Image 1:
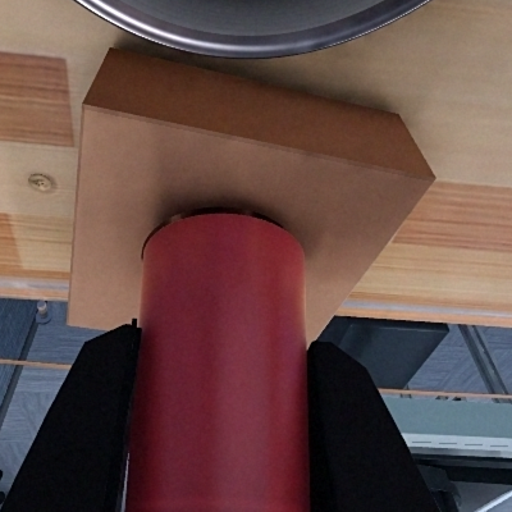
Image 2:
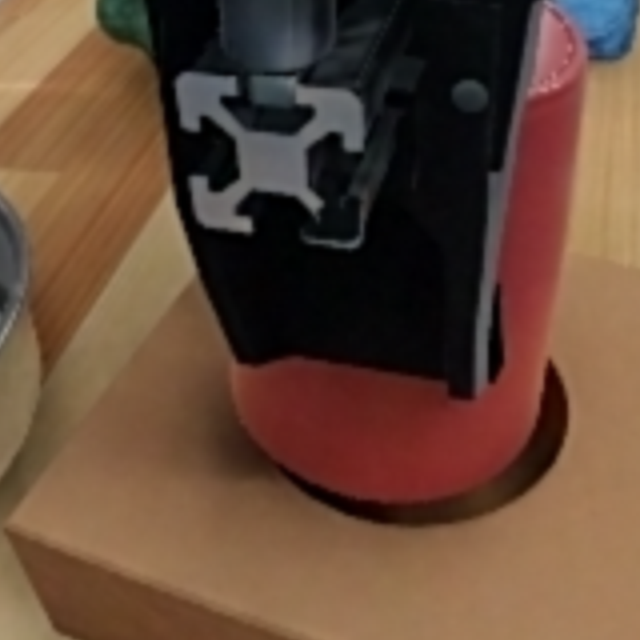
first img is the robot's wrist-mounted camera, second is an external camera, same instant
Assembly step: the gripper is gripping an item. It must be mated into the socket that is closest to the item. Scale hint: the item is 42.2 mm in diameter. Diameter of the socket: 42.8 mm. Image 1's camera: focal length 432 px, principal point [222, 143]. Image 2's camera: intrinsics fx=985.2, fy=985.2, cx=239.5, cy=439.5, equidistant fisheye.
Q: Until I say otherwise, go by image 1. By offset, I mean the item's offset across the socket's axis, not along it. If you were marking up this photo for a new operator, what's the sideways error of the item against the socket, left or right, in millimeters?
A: Right, 1.0 mm
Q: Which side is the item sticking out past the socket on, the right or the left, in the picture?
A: right
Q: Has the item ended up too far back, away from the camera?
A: No
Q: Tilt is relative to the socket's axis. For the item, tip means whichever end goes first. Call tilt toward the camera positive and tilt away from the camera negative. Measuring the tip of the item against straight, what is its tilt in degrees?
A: +6°
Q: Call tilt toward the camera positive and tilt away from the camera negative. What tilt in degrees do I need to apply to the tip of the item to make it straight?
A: -6°
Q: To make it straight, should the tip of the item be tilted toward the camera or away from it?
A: The tip should be tilted 6° away from the camera.
